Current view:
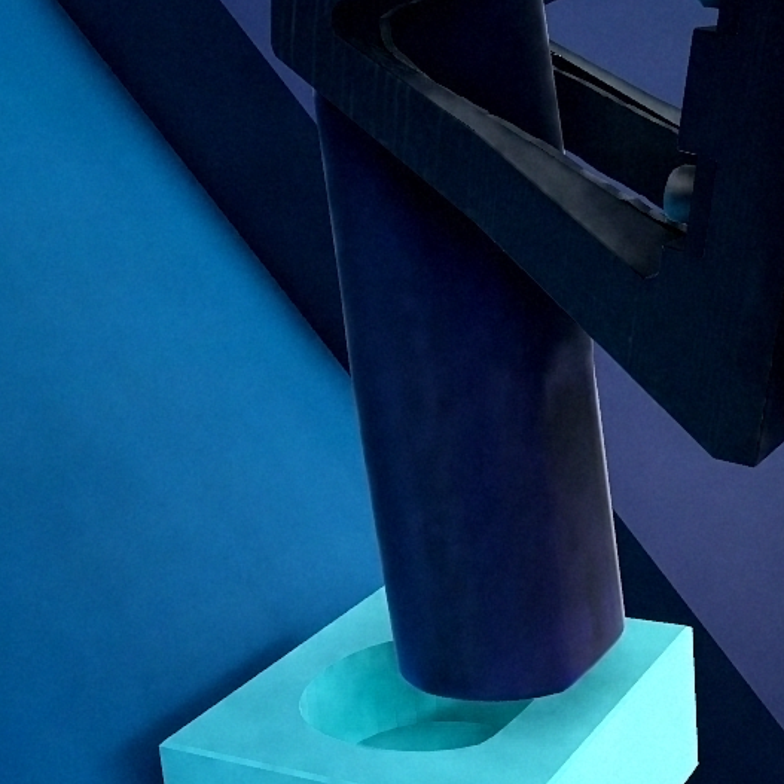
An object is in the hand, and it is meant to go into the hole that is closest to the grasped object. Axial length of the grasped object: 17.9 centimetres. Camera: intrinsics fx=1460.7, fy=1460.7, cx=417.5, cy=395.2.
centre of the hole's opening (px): (430, 688)
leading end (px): (514, 655)
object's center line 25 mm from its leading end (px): (491, 491)
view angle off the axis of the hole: 64°
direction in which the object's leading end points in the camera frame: [0.14, 0.97, 0.21]
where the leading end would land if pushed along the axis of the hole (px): (516, 685)
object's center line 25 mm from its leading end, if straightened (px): (501, 491)

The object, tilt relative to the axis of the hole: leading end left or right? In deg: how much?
right, 3°

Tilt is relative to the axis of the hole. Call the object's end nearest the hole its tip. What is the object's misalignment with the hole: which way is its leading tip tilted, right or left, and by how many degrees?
Right, 3 degrees

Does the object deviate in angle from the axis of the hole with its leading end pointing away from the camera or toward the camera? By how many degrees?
toward, 2°

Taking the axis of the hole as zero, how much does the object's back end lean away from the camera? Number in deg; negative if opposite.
+2

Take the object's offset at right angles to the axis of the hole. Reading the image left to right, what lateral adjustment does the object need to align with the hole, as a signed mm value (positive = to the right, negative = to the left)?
-12.7 mm

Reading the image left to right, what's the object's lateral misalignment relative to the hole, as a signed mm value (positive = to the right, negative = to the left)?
+12.7 mm
